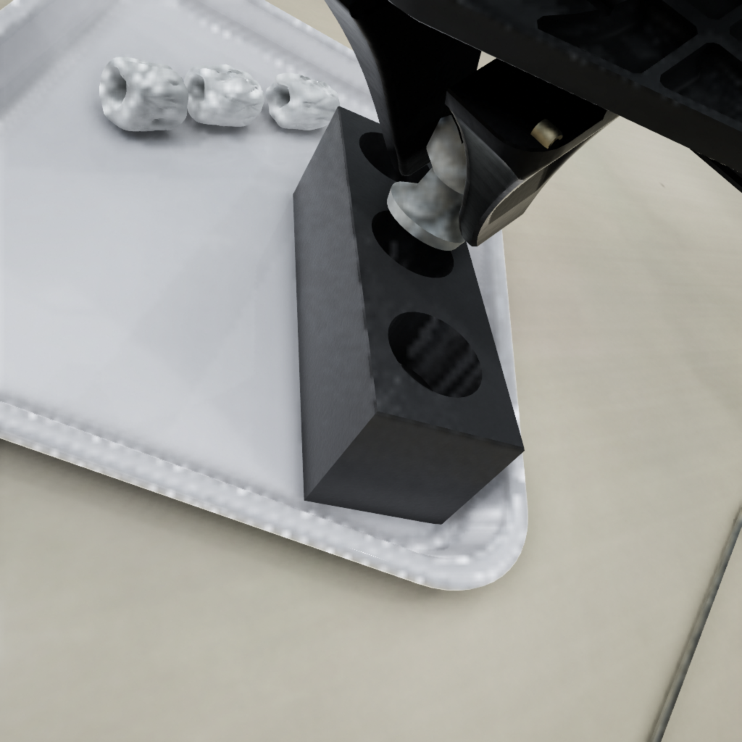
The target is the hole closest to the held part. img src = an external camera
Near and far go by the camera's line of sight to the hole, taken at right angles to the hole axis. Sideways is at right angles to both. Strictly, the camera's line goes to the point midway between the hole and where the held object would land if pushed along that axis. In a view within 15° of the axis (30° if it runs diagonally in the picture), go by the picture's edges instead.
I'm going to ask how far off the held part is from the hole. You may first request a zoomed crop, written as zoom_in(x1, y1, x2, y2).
zoom_in(340, 120, 540, 320)
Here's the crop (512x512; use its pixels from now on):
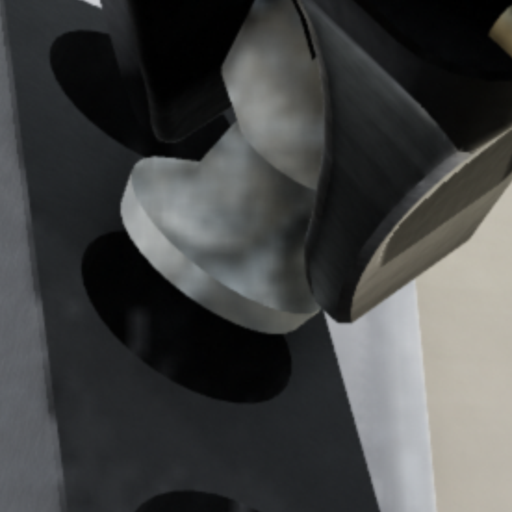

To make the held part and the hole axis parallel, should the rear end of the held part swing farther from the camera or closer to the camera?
closer

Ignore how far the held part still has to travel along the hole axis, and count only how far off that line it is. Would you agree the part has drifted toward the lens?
No

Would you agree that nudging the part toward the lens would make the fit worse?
No
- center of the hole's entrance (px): (188, 314)
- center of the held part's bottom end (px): (212, 259)
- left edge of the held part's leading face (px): (122, 193)
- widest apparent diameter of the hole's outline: 242 px
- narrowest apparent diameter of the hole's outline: 122 px
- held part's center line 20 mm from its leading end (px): (309, 124)
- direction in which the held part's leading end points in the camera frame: [-0.51, 0.65, 0.56]
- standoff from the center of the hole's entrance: 4 mm
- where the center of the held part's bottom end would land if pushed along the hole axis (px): (197, 281)
